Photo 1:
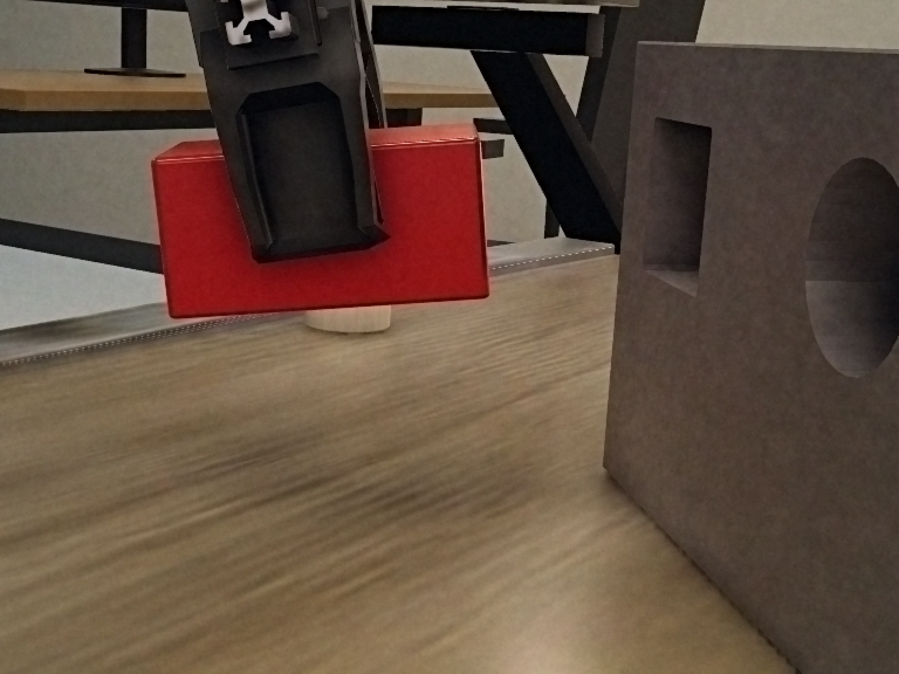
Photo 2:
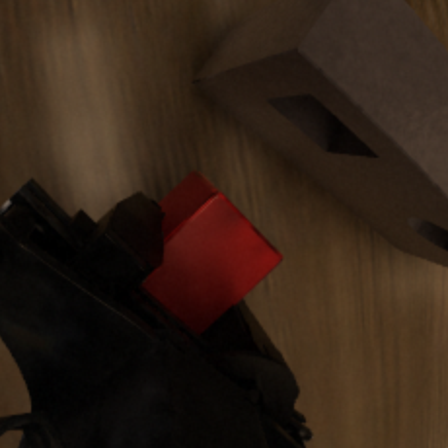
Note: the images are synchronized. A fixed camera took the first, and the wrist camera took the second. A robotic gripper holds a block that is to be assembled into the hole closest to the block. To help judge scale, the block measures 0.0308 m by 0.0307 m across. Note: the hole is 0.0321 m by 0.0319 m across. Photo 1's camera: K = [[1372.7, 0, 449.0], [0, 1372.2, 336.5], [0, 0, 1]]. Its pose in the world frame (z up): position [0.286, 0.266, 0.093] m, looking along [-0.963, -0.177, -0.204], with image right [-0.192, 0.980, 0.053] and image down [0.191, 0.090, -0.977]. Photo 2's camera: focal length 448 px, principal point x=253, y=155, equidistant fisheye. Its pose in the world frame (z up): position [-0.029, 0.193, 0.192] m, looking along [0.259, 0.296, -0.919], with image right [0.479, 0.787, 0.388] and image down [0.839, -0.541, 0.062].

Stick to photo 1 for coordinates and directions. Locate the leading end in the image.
x=483, y=207
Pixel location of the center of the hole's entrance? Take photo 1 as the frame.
x=674, y=203
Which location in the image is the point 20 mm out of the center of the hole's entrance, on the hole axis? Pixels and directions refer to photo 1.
x=577, y=200
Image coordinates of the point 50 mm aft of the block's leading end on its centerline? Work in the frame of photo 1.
x=230, y=223
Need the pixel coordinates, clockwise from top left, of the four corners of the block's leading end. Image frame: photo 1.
x=476, y=121, x=480, y=136, x=490, y=299, x=485, y=268
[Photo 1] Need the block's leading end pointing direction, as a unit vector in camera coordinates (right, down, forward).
[1.00, -0.07, -0.01]
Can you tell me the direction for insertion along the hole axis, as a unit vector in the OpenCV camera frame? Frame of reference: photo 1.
[0.98, 0.01, 0.20]
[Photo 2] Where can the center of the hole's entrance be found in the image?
x=319, y=127
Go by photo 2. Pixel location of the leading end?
x=238, y=210
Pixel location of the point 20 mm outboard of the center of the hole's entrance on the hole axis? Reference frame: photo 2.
x=287, y=177
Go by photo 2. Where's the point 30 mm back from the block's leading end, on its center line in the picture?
x=169, y=275
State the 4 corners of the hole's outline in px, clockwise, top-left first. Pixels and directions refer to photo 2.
x=263, y=99, x=310, y=93, x=380, y=158, x=326, y=152
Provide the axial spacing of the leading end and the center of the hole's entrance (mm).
37.3 mm
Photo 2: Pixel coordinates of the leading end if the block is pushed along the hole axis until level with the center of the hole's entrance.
x=301, y=115
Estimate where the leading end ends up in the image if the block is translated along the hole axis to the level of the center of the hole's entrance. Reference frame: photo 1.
x=662, y=212
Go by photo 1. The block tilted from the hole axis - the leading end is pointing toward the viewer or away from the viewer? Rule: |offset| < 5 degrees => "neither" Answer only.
toward
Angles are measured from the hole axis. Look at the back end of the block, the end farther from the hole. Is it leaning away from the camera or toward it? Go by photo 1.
Away
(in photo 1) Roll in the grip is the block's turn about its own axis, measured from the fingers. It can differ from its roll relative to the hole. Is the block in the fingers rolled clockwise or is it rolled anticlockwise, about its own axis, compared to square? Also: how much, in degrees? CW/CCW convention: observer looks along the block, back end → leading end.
clockwise, 5 degrees
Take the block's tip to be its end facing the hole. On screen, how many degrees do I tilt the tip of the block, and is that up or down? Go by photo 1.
6°, down
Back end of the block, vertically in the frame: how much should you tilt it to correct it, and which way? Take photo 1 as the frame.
6°, up
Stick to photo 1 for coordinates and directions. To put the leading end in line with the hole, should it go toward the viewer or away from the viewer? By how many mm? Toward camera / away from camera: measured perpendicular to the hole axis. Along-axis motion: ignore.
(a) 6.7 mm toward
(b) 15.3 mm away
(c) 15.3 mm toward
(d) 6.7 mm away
a
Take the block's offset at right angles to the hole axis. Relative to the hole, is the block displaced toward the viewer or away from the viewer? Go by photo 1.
Away from the viewer
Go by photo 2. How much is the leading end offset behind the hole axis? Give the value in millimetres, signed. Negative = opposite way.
-0.3
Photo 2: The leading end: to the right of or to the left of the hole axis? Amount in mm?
left, 7.0 mm
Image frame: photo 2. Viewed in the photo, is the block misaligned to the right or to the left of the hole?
Left
